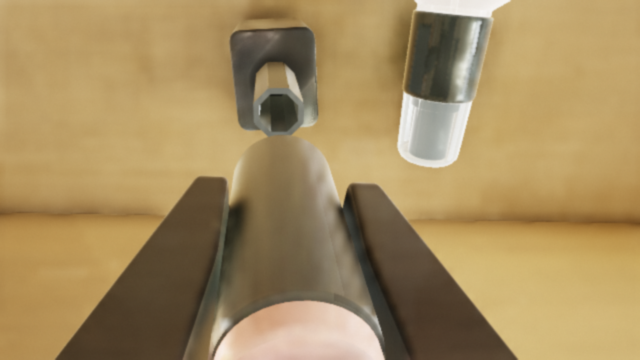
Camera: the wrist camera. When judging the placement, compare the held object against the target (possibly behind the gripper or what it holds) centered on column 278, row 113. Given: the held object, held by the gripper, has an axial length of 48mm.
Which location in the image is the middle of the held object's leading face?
(282, 181)
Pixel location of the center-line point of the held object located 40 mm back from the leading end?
(296, 344)
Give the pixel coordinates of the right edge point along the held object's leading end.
(330, 176)
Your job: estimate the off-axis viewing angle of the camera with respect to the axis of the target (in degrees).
15°
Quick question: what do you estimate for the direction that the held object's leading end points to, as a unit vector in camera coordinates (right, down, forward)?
[-0.11, -0.39, 0.91]
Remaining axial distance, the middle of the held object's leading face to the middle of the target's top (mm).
Hard to tell from nearly end-on: roughly 31 to 44 mm. A look from the side would help.
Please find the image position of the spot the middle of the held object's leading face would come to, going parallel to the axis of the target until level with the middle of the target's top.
(277, 126)
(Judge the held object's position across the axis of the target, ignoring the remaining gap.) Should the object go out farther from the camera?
No
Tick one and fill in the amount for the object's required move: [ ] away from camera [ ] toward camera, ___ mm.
Toward camera, 3 mm
